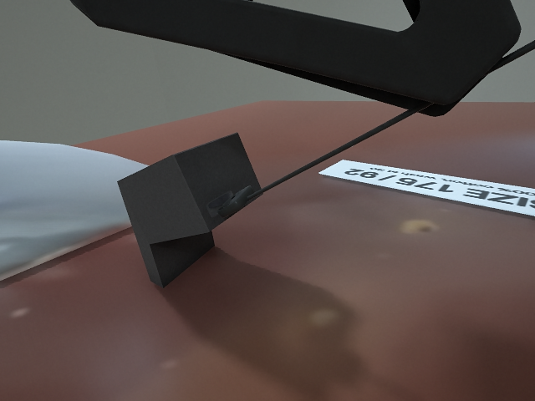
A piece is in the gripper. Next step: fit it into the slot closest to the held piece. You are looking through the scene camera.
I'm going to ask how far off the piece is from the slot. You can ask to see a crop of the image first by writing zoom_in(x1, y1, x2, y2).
zoom_in(180, 110, 350, 280)
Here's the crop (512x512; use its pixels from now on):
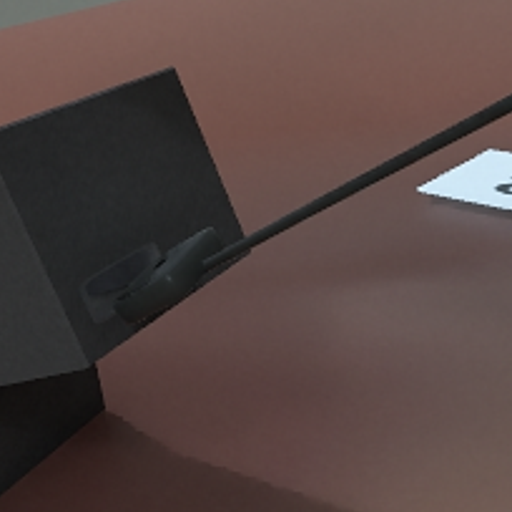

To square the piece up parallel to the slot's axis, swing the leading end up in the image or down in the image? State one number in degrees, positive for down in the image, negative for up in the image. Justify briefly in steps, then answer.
Leading end at (139, 292)
30 mm back along its center line: (330, 189)
If it were straight, that would be at (361, 234)
The difference has a component of 51.5 px up in the image
At about 10.81 px/mm, that's 51.5 / 10.81 = 4.8 mm
Its tail end leans asin(4.8 / 30) = 9° that way, so its leading end points down in the image
Answer: -9

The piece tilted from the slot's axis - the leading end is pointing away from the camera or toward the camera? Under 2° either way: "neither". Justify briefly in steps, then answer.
If it were straight, the piece would be seen about 45° from end-on
It's seen about 41° from end-on
Its tail end leans 45 - 41 = 4° toward the camera, so its leading end points away from the camera
Answer: away

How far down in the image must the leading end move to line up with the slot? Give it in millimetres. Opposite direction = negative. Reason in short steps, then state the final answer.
Leading end at (139, 292), slot at (126, 281)
Gap along the axis ≈ 1.5 mm
Pushed straight in, it lands at (130, 294)
Its miss has a component of 14.2 px down in the image
Scale that way ≈ 8.77 px/mm
Offset = 14.2 / 8.77 = 1.6 mm
Answer: -1.6

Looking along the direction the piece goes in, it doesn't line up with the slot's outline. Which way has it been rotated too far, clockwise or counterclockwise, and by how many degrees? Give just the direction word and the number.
counterclockwise 10

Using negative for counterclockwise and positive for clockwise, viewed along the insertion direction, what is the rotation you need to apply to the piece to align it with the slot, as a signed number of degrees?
+10°

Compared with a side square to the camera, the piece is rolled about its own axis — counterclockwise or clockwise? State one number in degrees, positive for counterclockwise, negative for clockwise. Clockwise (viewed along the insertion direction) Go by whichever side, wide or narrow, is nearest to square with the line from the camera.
13
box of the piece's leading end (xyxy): [103, 256, 173, 331]
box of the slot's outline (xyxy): [82, 244, 165, 321]
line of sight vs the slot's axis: 45°
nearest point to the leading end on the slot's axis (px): (135, 278)
